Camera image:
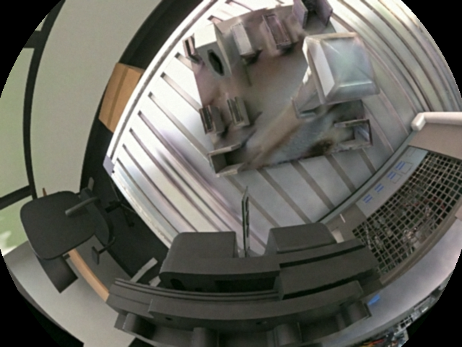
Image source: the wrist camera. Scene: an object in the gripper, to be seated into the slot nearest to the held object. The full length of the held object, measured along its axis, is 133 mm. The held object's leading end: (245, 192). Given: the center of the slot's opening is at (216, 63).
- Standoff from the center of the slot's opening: 131 mm

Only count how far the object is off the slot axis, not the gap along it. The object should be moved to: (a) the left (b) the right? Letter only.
a

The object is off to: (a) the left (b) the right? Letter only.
b
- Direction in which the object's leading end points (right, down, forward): [-0.07, -0.96, -0.29]
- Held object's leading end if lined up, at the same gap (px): (237, 194)

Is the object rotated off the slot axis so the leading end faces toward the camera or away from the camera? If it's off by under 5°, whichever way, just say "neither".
Toward

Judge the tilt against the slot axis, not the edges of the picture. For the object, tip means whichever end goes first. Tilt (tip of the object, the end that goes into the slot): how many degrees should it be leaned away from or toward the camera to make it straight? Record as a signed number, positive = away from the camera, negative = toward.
23°

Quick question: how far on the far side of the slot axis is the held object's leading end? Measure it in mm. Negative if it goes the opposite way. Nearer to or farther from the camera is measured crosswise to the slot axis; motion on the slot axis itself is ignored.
8

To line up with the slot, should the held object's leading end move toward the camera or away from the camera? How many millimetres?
Toward, 8 mm
